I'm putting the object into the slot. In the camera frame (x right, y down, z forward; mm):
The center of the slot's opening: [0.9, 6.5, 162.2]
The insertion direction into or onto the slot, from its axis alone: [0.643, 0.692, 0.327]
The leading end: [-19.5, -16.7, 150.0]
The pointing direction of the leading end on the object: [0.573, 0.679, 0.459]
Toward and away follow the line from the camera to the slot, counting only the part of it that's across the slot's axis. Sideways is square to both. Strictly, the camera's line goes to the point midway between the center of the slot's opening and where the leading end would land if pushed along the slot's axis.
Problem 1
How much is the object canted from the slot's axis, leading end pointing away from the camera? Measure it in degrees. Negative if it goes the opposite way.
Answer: 8

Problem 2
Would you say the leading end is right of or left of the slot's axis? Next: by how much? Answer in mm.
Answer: 1 mm right

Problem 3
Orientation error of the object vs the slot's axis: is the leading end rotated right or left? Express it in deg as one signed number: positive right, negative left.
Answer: -2

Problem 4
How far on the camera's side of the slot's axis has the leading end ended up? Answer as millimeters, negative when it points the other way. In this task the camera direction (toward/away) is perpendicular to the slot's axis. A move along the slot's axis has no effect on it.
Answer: 1
